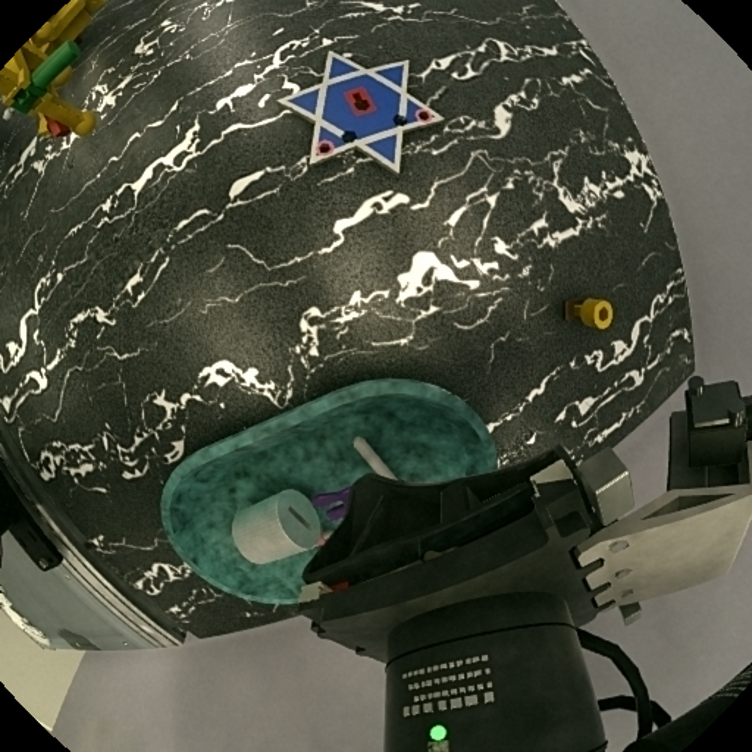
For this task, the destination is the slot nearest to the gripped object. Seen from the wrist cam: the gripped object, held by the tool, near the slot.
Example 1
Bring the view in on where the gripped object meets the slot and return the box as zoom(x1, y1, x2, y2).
zoom(220, 430, 370, 580)
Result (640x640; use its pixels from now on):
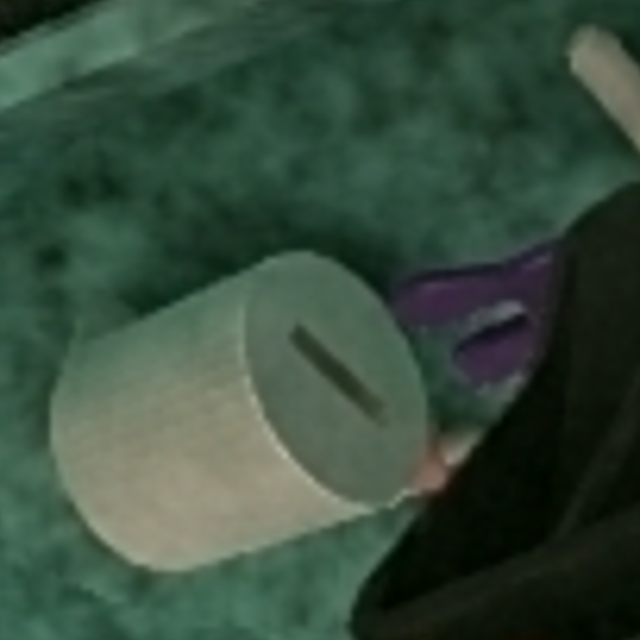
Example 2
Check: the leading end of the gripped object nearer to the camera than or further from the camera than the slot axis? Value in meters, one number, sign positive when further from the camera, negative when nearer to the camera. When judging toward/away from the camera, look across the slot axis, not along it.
-0.007
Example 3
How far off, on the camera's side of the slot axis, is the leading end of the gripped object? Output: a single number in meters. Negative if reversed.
0.007
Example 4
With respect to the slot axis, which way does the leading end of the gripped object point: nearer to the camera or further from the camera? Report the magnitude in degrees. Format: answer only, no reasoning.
2.0° nearer
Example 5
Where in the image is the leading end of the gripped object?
(431, 341)
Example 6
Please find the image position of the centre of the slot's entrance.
(341, 377)
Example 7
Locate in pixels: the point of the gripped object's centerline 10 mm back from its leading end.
(488, 318)
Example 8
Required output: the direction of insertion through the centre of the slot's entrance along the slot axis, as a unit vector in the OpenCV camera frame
[-0.83, 0.50, 0.24]
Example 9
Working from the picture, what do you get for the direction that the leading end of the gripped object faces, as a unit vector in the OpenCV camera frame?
[-0.85, 0.49, 0.21]
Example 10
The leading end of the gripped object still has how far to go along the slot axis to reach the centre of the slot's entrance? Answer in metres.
0.023 m
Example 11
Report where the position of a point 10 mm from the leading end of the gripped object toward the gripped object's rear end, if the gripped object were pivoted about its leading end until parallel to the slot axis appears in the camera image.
(486, 318)
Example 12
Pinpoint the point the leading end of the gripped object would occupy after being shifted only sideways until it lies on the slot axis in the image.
(454, 330)
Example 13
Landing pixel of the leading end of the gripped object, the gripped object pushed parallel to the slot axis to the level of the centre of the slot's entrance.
(317, 388)
